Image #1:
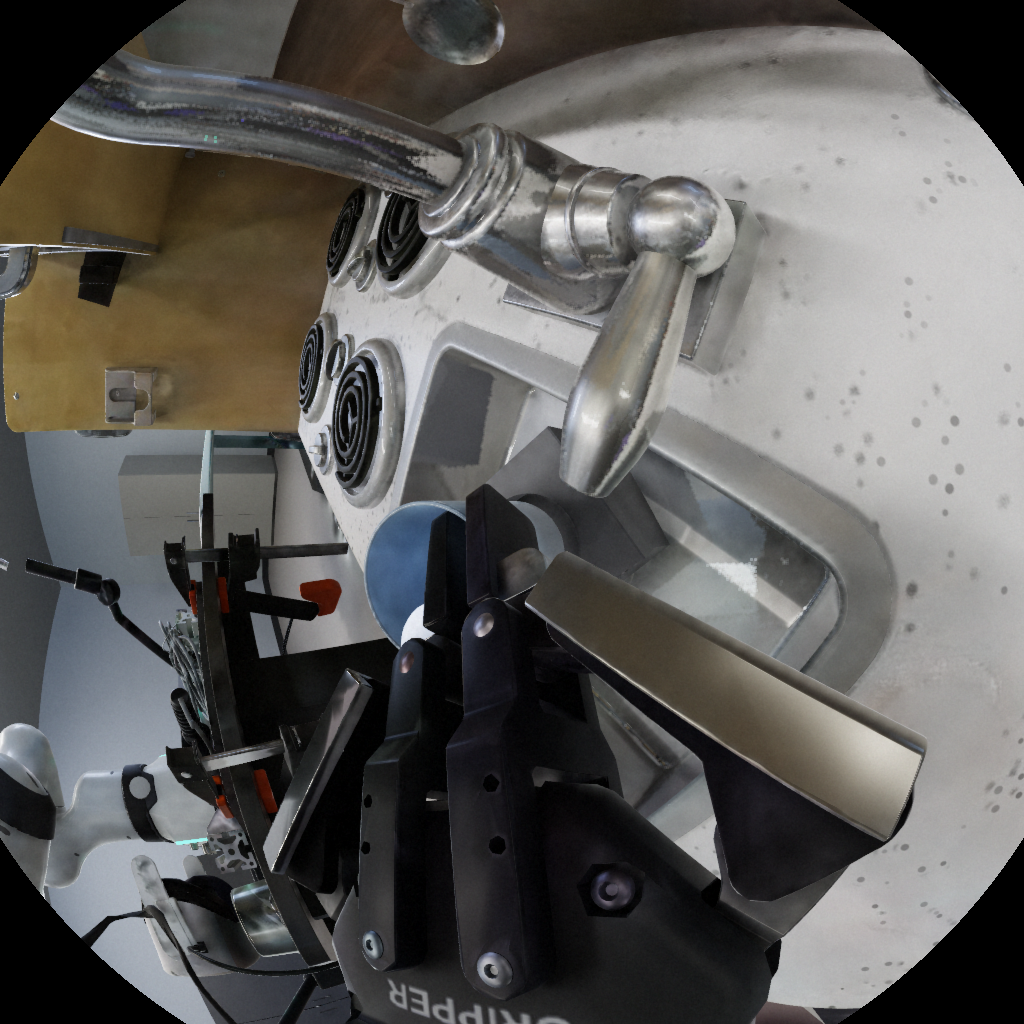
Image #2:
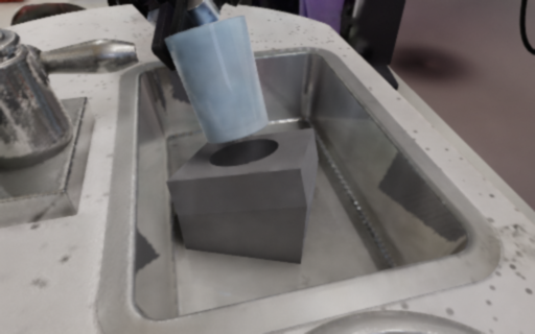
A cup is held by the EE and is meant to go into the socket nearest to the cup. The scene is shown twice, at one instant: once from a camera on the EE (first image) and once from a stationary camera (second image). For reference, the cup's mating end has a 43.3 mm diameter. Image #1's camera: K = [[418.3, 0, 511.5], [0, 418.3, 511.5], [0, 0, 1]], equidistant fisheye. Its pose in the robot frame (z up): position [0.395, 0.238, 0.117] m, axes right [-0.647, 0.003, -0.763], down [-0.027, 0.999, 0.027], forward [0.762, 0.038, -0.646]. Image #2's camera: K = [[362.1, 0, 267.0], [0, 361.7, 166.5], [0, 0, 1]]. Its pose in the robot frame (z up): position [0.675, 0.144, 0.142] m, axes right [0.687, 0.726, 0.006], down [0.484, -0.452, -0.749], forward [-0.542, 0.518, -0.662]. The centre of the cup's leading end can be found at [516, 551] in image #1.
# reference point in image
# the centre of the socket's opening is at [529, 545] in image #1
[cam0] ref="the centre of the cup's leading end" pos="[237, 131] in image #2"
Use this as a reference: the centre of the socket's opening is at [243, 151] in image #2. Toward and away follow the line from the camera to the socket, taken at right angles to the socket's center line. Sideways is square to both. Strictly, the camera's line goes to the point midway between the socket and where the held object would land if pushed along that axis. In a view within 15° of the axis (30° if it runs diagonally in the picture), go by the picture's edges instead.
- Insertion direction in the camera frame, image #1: [0.46, -0.11, 0.88]
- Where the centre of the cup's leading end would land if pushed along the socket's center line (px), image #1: [530, 545]

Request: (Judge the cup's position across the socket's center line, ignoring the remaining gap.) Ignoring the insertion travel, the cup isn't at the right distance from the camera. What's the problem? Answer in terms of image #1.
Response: It's too close to the camera.

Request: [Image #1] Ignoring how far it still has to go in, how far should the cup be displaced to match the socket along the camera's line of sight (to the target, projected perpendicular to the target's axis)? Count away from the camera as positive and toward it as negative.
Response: +1 mm
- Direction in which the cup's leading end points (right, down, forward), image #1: [0.40, -0.08, 0.92]

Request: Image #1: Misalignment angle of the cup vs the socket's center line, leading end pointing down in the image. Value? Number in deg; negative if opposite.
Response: 0
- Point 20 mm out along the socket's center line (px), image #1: [508, 554]
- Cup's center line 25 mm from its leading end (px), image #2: [225, 94]
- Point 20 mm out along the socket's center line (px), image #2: [236, 122]

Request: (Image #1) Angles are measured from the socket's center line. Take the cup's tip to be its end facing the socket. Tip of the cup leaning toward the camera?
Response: No
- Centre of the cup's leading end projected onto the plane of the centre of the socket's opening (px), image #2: [242, 151]
